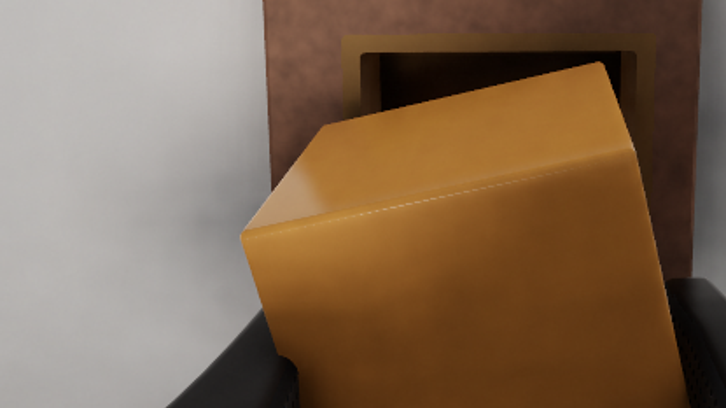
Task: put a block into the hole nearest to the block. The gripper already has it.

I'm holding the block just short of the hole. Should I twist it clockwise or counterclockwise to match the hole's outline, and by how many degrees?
Clockwise, 13.1 degrees.
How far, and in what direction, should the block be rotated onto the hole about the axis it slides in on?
13.1 degrees clockwise
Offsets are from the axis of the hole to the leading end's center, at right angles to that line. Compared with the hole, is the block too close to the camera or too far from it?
Too far
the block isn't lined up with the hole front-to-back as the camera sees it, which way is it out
back, away from the camera
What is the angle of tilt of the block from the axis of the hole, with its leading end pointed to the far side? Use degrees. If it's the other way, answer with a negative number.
-4.2
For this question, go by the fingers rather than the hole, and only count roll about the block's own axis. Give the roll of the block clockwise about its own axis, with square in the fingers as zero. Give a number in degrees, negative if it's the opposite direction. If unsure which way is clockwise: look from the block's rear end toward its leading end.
-13.6
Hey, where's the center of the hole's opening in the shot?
[497, 185]
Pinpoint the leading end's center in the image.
[492, 225]
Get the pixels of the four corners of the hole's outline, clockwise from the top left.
[359, 51], [637, 51], [630, 315], [366, 312]
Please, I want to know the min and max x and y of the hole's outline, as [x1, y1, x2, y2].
[359, 51, 637, 315]
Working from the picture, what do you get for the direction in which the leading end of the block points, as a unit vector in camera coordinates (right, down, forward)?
[0.05, -0.25, 0.97]
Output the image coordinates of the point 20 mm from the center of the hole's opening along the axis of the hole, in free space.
[494, 226]
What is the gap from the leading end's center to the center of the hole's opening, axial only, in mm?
9.4
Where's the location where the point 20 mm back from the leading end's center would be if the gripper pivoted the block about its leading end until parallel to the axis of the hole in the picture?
[488, 276]
